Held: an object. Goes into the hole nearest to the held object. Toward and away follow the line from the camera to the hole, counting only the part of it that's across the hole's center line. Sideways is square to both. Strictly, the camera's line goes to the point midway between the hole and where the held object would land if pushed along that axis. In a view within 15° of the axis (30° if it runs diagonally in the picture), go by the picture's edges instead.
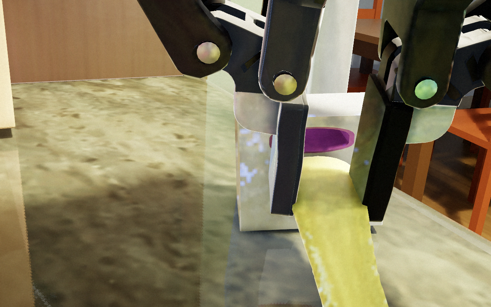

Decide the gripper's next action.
Swing the object's rear end 3 degrees away from the camera, pivoting on its leading end. Move the object 2.1 mm right and 2.6 mm toward the camera. Then push it straight in.
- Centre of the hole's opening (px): [311, 140]
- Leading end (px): [314, 158]
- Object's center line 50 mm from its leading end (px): [340, 226]
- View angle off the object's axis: 22 degrees
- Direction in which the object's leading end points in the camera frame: [-0.01, -0.34, 0.94]
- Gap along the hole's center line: 10.0 mm
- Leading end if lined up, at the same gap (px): [317, 149]
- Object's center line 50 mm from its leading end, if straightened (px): [350, 230]
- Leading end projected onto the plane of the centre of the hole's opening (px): [309, 148]
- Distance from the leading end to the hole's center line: 3.4 mm
